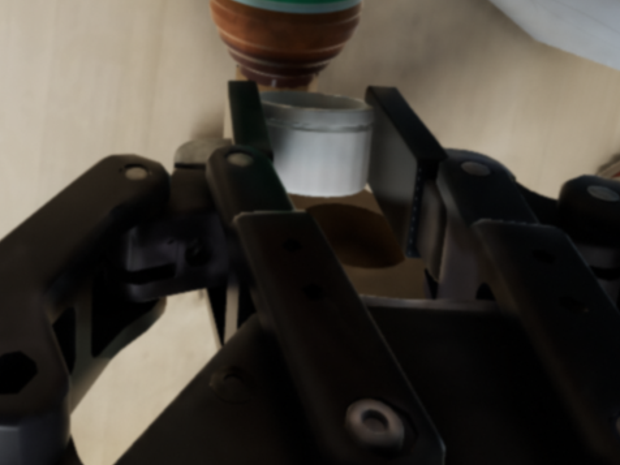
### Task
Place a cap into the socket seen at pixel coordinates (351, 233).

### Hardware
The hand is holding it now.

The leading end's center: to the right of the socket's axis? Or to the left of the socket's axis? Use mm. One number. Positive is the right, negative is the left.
-12
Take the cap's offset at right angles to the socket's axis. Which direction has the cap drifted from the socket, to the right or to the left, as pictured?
It has drifted to the left.
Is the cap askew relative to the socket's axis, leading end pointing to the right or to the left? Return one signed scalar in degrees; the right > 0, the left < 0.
+4
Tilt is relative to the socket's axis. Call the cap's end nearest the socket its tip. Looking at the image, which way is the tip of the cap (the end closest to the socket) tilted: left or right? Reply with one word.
right
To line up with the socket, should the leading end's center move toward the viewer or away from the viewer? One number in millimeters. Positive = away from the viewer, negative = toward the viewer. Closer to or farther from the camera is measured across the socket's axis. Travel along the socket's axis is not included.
+20
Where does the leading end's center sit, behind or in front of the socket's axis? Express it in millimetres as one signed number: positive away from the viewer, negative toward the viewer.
-20
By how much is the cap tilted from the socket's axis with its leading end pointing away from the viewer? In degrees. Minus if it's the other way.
-13
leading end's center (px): (306, 181)
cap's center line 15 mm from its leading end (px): (309, 119)
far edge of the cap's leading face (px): (310, 168)
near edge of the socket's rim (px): (350, 266)
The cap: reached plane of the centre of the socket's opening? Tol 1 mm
no
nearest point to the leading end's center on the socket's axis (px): (361, 155)
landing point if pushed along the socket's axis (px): (297, 265)
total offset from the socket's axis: 24 mm
